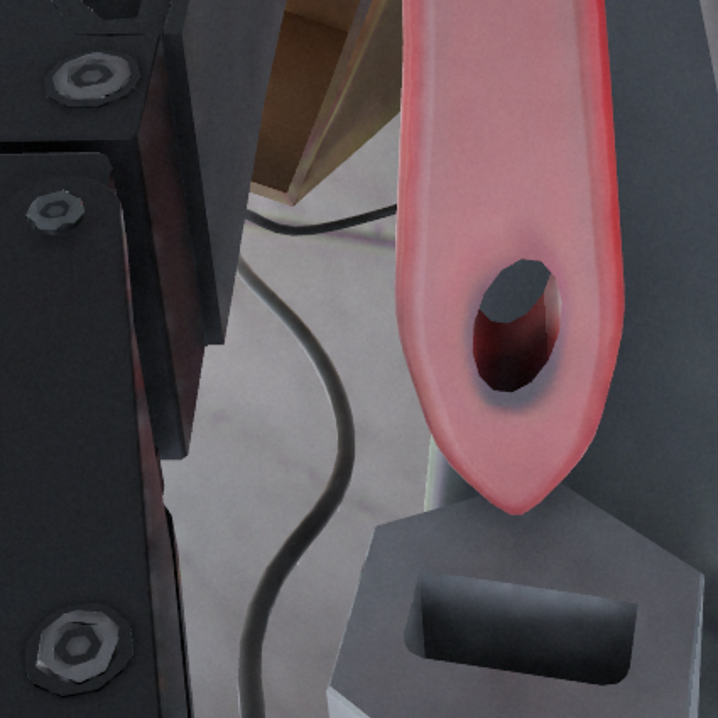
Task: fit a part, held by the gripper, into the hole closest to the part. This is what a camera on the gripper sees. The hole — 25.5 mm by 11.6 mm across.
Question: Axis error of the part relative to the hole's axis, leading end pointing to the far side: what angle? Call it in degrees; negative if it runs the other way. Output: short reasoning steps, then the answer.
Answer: Leading end at (514,488)
50 mm back along its center line: (504,145)
If it were straight, that would be at (504,147)
The difference has a component of 1.6 px to the far side
At about 6.26 px/mm, that's 1.6 / 6.26 = 0.3 mm
Its back end leans asin(0.3 / 50) = 0° that way
Final answer: 0

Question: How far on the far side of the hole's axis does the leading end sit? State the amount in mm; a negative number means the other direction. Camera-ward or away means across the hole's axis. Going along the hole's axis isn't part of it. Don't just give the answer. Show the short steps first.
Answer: Leading end at (514,488), hole at (519,627)
Gap along the axis ≈ 9.5 mm
Pushed straight in, it lands at (516,544)
Its miss has a component of 83.8 px to the far side
Scale that way ≈ 7.21 px/mm
Offset = 83.8 / 7.21 = 11.6 mm
Final answer: 11.6

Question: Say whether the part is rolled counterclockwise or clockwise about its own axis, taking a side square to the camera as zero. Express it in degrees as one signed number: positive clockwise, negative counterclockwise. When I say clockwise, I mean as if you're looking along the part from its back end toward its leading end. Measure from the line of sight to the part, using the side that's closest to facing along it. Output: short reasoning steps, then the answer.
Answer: Across its leading end, its midline runs from (492,488) to (537,488)
Square to the camera, that would run from (492,488) to (537,488)
So it's rolled about 0°
Final answer: 0

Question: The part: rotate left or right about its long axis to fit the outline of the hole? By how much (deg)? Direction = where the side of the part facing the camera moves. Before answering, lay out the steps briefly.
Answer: Across its leading end, its midline runs from (492,488) to (537,488)
Matched to the hole, that would run from (492,485) to (537,491)
So it's rolled about 11° right
Final answer: Left, 11°
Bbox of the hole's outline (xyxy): [397, 570, 638, 690]
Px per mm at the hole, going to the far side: 7.5
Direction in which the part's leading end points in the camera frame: [0.05, 0.85, 0.52]
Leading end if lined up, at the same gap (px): (517,571)
